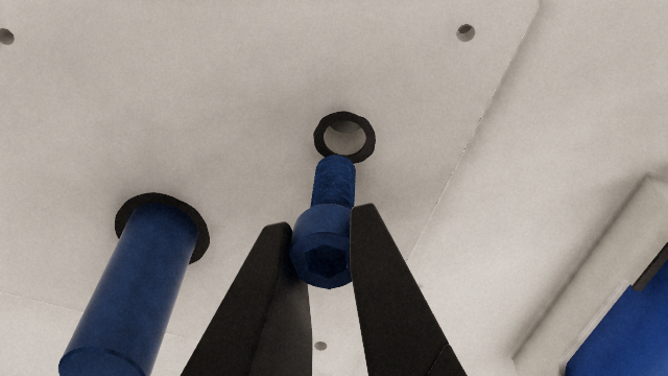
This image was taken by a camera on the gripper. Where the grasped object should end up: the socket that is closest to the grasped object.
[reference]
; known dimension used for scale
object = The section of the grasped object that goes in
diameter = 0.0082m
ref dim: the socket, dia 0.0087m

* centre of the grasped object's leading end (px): (335, 170)
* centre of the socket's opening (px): (344, 139)
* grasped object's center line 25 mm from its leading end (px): (327, 248)
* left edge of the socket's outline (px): (323, 137)
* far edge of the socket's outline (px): (343, 157)
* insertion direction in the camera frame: [0.05, -0.57, 0.82]
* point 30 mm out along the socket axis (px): (338, 230)
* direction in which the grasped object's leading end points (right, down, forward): [0.06, -0.56, 0.82]
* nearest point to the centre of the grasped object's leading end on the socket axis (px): (343, 151)
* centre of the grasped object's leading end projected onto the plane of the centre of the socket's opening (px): (336, 158)
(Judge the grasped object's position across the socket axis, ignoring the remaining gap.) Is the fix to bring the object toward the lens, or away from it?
Toward the lens, 4.7 mm.
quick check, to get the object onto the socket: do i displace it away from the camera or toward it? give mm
toward the camera, 4.7 mm
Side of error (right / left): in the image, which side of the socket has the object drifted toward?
Left
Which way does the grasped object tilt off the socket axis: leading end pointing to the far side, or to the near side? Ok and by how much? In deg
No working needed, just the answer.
0°
